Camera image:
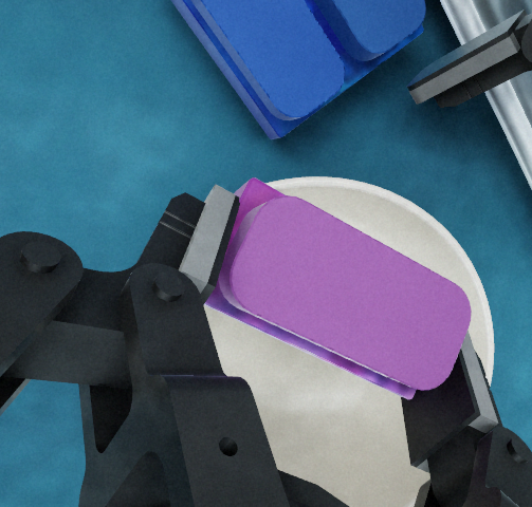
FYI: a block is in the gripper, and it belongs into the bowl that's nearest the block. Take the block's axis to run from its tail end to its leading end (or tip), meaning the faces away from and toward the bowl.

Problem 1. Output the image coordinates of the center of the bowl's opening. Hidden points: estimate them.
(316, 378)

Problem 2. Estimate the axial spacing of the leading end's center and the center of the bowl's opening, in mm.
6.0 mm

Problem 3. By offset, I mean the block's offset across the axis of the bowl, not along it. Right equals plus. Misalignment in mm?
-3.6 mm

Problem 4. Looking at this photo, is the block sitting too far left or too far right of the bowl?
It's sitting too far left.

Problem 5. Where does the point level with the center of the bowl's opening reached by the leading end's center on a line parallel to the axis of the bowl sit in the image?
(303, 287)

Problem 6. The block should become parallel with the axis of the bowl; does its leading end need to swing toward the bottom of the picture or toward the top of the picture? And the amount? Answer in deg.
Up, 12°

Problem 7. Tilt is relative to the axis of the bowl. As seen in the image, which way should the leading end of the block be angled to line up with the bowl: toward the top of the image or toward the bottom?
top

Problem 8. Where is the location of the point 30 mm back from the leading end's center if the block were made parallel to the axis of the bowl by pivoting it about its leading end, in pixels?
(337, 325)

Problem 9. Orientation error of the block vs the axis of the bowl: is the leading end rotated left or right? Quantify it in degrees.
Left, 7°

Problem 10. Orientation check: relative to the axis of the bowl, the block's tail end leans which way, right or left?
Right

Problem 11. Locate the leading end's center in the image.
(308, 292)

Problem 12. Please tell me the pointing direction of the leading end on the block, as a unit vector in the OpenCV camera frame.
[-0.36, 0.04, 0.93]

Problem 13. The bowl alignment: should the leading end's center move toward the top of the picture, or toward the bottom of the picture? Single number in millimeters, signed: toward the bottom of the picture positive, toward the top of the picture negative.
+28.2

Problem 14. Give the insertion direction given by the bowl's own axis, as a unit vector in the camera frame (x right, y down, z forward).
[-0.24, -0.17, 0.96]

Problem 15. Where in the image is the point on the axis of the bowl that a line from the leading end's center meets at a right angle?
(321, 386)
